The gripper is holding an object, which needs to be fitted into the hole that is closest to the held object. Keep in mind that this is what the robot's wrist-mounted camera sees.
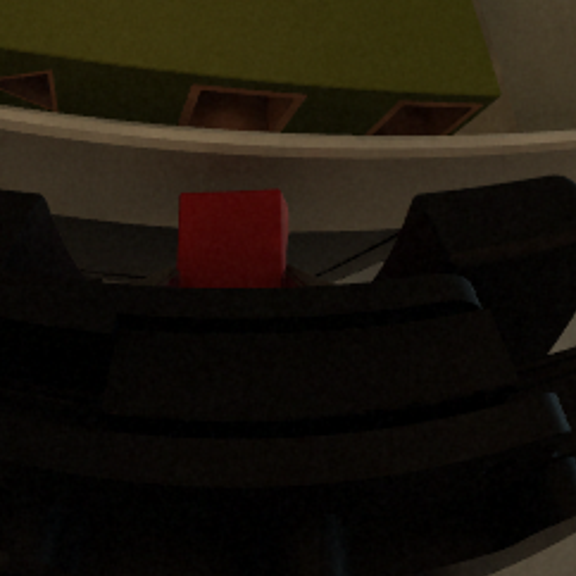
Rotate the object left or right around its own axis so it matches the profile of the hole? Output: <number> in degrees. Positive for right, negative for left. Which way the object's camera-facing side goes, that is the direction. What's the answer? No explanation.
23

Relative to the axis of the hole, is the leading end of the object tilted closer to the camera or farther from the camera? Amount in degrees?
closer, 4°

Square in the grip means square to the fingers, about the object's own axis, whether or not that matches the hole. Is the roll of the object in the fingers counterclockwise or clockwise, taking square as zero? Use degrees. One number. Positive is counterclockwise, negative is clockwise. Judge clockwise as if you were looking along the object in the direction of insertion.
10

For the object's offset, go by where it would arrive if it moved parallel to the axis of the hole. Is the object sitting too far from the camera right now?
No

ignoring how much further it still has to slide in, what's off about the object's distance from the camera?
it's too close
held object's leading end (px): [237, 199]
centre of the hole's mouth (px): [238, 114]
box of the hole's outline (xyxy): [186, 89, 295, 135]
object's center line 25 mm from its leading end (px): [236, 280]
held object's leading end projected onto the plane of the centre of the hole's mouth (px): [236, 106]
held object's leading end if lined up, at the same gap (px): [238, 205]
